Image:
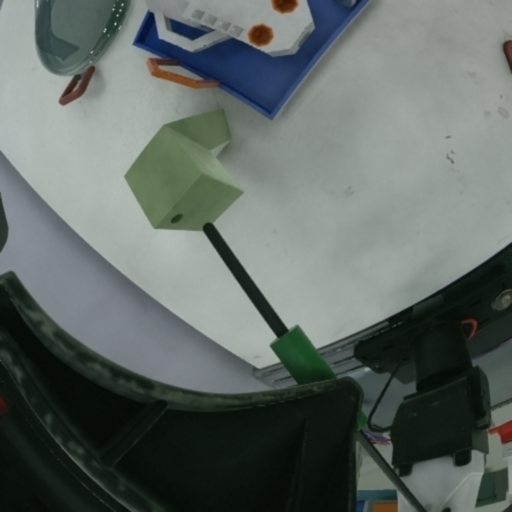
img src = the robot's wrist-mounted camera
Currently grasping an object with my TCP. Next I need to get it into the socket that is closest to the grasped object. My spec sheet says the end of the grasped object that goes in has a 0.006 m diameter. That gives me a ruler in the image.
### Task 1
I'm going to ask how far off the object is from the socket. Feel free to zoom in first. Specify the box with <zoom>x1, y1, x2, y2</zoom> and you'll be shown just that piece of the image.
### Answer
<zoom>160, 190, 260, 290</zoom>
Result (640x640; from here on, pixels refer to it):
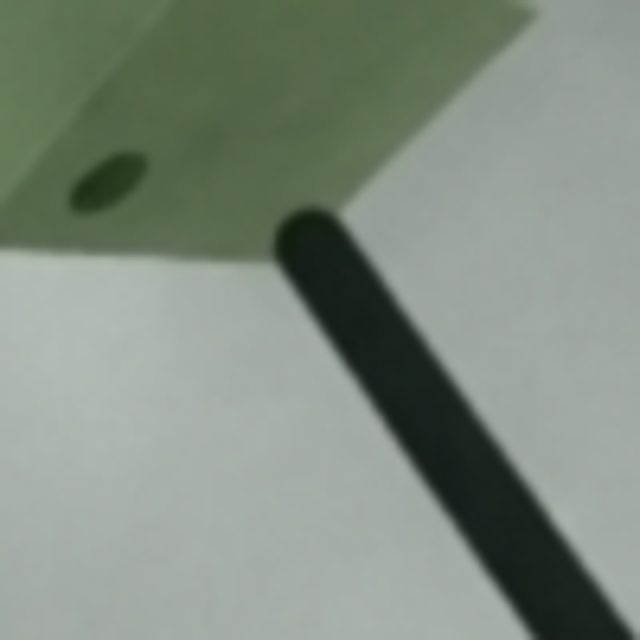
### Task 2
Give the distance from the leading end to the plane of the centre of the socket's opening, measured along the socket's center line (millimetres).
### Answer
9.2 mm
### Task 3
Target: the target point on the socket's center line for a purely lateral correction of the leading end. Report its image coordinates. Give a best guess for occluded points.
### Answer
(171, 276)
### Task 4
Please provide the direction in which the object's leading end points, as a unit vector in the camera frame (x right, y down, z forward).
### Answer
[-0.58, -0.79, 0.23]
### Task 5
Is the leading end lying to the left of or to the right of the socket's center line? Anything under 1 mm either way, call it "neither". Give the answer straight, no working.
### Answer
right
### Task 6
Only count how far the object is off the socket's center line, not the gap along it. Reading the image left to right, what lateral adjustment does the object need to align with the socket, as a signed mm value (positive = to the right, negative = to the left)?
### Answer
-9.7 mm
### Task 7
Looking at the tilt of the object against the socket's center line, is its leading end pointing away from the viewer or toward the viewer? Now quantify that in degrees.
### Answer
away, 3°
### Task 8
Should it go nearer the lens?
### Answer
Yes
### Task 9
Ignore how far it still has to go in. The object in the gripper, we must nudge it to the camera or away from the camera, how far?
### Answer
To the camera, 4.1 mm.
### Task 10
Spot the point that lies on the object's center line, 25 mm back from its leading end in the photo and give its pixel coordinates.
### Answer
(476, 485)
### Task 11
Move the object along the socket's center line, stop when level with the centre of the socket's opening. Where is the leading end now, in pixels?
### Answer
(228, 129)
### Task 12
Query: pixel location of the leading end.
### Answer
(292, 217)
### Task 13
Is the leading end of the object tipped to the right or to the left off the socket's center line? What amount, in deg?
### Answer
right, 2°
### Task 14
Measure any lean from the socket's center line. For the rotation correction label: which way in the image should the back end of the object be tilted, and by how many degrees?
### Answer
Right, 2°
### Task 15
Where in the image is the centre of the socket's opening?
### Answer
(108, 183)
